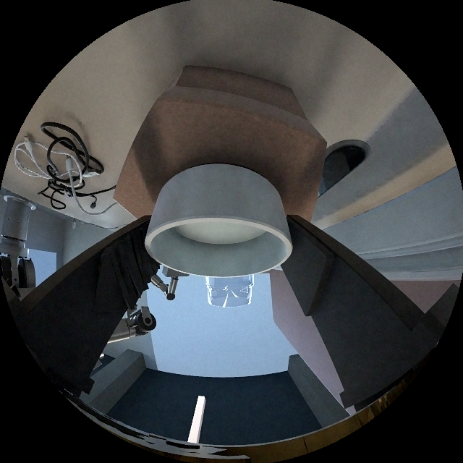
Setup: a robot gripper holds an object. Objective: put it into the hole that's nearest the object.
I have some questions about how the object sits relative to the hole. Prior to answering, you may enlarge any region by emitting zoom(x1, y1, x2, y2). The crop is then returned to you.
zoom(100, 50, 320, 270)
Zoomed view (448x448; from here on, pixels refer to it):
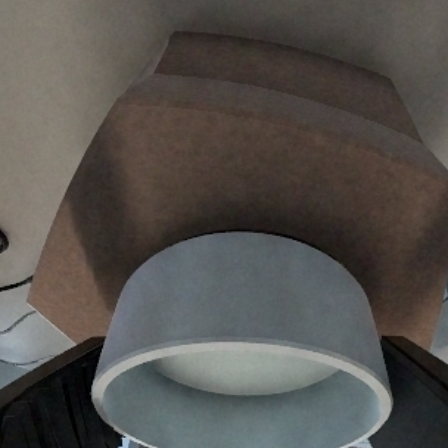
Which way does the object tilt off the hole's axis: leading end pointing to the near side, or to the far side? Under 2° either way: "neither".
neither
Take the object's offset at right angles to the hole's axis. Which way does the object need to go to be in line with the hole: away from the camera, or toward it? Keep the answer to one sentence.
It needs to go away from the camera.
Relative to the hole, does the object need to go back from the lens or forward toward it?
Back from the lens, 7.6 mm.
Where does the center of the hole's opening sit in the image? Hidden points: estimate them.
(244, 325)
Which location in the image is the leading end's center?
(243, 332)
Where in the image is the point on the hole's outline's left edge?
(130, 325)
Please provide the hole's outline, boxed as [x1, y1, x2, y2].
[126, 229, 362, 380]
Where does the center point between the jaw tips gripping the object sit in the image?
(243, 386)
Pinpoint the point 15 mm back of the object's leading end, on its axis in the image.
(241, 381)
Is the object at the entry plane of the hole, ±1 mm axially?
No
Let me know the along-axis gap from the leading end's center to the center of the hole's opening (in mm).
8.1
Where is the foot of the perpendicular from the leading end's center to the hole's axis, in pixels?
(243, 347)
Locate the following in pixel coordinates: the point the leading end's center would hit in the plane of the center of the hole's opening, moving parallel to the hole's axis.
(244, 309)
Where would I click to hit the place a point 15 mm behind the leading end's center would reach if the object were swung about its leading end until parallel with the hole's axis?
(242, 381)
